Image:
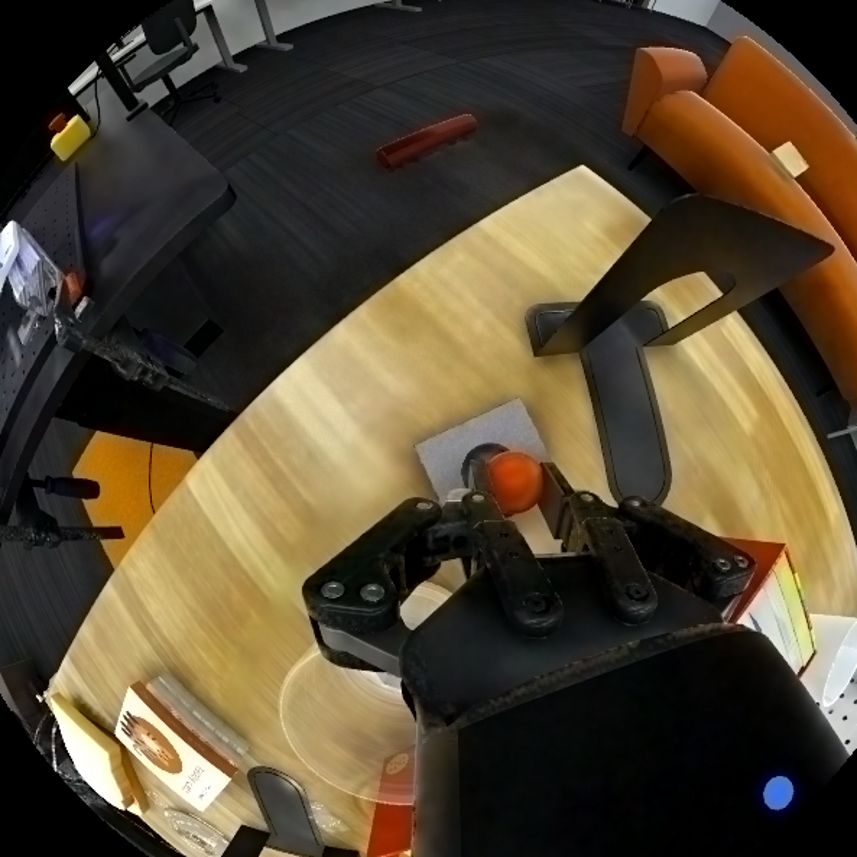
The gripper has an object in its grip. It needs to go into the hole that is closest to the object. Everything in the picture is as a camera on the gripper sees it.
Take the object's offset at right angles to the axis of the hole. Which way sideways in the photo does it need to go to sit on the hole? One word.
left
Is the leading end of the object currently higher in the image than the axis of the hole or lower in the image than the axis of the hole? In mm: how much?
5.4 mm lower
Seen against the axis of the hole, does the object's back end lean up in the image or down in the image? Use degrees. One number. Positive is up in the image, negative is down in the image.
-6.5
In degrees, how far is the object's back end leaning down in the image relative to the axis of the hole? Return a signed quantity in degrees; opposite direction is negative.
6.5
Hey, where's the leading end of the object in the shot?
(510, 481)
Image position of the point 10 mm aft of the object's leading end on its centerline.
(514, 483)
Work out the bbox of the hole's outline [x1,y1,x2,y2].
[461, 442, 519, 501]
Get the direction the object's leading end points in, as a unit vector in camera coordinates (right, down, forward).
[-0.05, 0.03, 1.00]
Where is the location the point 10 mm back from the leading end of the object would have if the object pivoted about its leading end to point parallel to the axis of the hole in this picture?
(514, 480)
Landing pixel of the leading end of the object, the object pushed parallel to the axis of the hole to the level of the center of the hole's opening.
(504, 481)
